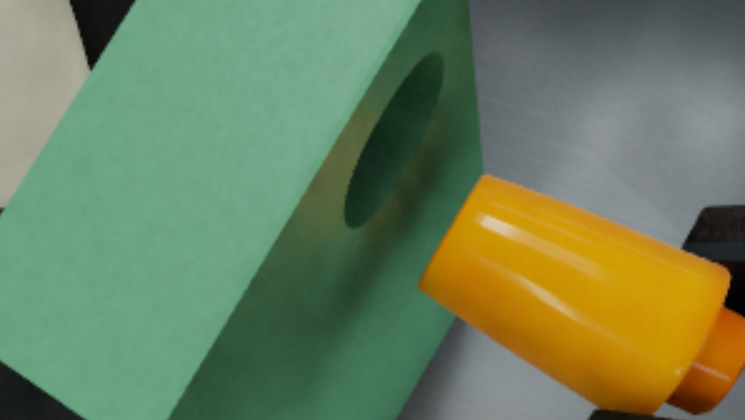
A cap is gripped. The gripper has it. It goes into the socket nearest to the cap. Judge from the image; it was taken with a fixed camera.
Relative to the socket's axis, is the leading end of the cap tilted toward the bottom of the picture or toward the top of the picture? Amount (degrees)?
Up, 3°
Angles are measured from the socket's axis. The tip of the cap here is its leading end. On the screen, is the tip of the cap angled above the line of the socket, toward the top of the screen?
Yes
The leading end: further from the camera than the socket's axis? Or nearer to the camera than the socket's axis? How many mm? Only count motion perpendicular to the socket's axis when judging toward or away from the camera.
Further, 11.9 mm
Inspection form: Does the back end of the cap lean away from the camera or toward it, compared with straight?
The back end leans 8° away from the camera.
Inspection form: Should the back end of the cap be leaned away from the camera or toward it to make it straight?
The back end should be leaned 8° toward the camera.
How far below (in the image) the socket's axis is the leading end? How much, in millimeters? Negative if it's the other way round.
6.3
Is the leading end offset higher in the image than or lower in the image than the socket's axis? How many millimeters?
Lower, 6.3 mm
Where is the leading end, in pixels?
(448, 230)
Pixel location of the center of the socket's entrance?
(394, 141)
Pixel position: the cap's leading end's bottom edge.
(413, 288)
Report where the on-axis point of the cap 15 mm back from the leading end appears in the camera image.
(593, 304)
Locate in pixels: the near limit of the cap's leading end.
(445, 230)
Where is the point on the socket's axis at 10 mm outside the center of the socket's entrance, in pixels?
(492, 184)
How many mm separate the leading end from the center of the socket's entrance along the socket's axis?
6.5 mm
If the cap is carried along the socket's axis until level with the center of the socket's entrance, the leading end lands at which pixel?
(390, 203)
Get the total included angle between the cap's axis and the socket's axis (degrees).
8°
